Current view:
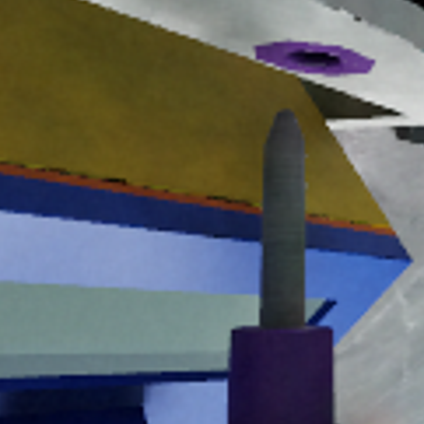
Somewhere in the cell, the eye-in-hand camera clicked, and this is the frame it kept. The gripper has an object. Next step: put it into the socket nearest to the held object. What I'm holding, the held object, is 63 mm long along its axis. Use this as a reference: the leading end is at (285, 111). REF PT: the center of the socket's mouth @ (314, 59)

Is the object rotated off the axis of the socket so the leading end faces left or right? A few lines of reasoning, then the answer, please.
Leading end at (285, 111)
30 mm back along its center line: (282, 342)
If it were straight, that would be at (255, 340)
The difference has a component of 26.8 px right
At about 7.78 px/mm, that's 26.8 / 7.78 = 3.4 mm
Its back end leans asin(3.4 / 30) = 7° that way, so its leading end points left
Final answer: left

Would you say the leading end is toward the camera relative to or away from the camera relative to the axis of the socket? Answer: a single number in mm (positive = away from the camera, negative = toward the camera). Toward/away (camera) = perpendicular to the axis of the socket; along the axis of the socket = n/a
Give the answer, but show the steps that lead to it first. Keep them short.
Leading end at (285, 111), socket at (314, 59)
Gap along the axis ≈ 7.2 mm
Pushed straight in, it lands at (291, 62)
Its miss has a component of 5.8 px away from the camera
Scale that way ≈ 1.75 px/mm
Offset = 5.8 / 1.75 = 3.3 mm
Final answer: +3.3

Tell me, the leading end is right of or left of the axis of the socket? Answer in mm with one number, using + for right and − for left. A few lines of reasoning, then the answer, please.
Leading end at (285, 111), socket at (314, 59)
Gap along the axis ≈ 7.2 mm
Pushed straight in, it lands at (291, 62)
Its miss has a component of 21.6 px left
Scale that way ≈ 6.89 px/mm
Offset = 21.6 / 6.89 = 3.1 mm
Final answer: -3.1

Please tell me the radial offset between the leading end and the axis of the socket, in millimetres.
4.5 mm
